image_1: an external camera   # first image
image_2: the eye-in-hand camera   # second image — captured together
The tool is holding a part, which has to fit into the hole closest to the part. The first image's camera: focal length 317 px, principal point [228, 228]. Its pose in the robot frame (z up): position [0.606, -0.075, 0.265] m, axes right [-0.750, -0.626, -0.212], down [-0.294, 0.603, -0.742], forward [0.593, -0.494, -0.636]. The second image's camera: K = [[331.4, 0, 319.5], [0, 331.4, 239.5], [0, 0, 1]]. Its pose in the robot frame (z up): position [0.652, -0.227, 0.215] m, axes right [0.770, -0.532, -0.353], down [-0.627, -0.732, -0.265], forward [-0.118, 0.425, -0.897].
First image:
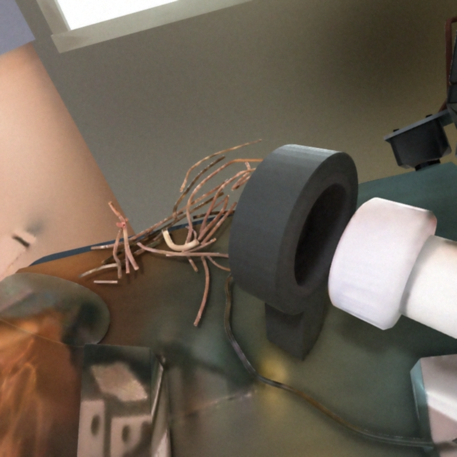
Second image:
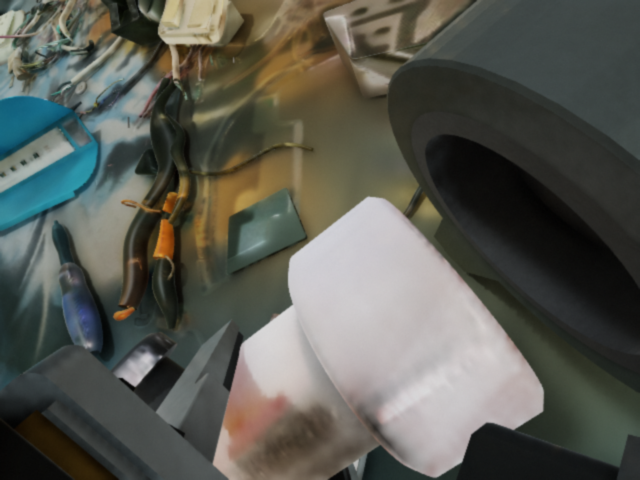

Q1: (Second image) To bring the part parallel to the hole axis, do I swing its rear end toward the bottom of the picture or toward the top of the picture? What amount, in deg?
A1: Down, 1°
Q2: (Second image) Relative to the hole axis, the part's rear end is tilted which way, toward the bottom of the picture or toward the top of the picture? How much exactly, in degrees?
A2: Up, 1°
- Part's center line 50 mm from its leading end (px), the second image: [320, 378]
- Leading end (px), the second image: [450, 286]
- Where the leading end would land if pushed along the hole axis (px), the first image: [323, 241]
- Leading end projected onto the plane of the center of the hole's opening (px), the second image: [509, 242]
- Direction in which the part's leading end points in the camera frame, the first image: [-0.73, -0.31, 0.60]
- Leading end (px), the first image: [353, 251]
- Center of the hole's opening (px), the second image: [512, 240]
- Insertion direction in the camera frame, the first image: [-0.75, -0.29, 0.59]
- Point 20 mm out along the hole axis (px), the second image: [454, 283]
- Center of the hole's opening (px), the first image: [323, 237]
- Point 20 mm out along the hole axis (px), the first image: [352, 247]
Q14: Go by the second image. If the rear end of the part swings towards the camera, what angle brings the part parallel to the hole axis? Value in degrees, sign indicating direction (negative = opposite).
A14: 0
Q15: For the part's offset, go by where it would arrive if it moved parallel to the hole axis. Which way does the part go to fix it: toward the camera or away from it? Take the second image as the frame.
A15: Toward the camera, 3.4 mm.
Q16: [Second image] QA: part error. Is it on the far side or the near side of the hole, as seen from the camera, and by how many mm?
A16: Far side, 3.4 mm
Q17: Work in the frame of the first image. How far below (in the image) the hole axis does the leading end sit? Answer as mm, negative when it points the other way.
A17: +2.5
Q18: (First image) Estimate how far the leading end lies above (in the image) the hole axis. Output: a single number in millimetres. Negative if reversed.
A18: -2.5
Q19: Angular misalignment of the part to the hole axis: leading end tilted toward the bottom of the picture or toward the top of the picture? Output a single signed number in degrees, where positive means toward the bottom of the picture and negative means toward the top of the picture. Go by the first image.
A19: -1
